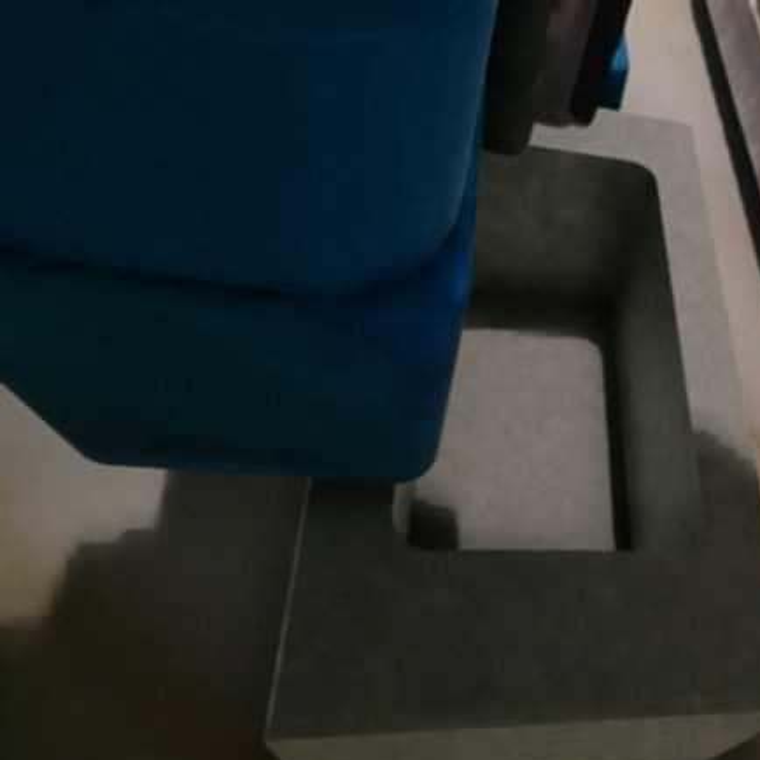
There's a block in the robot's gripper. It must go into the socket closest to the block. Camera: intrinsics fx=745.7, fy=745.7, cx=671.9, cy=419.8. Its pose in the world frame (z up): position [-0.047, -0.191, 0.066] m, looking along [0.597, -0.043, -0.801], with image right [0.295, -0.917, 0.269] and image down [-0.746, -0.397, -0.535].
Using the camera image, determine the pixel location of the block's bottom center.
[306, 198]

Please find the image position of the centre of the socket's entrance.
[552, 312]

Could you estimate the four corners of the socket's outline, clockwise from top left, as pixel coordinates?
[430, 129], [654, 164], [709, 551], [388, 549]

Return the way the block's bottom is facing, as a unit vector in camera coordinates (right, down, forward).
[-0.35, 0.32, 0.88]

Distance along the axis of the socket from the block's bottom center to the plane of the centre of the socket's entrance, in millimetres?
10 mm

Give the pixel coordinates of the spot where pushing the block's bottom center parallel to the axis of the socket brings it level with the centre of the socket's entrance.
[316, 258]

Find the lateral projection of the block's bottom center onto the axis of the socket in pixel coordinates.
[563, 261]

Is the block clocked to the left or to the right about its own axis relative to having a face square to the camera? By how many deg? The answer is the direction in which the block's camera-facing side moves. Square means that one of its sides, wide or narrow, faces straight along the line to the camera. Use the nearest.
Left, 13 degrees

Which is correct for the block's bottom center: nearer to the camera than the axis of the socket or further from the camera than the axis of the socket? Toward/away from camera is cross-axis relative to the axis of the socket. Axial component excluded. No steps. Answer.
Further

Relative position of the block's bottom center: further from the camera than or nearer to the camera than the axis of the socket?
Further

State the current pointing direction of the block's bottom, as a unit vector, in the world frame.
[0.18, 0.16, -0.97]

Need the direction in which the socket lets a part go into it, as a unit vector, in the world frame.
[0.00, 0.00, -1.00]

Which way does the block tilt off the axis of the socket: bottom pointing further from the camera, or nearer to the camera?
Further

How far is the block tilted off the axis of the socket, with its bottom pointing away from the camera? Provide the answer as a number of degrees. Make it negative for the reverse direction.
14

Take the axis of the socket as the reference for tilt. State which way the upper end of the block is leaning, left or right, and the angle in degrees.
Right, 4 degrees

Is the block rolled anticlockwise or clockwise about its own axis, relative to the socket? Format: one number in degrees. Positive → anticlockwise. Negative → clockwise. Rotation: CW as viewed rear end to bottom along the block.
-1

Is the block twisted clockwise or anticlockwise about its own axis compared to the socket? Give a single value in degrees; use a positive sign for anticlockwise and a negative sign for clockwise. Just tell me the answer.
-1

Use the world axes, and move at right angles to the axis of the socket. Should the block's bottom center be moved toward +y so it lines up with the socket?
No
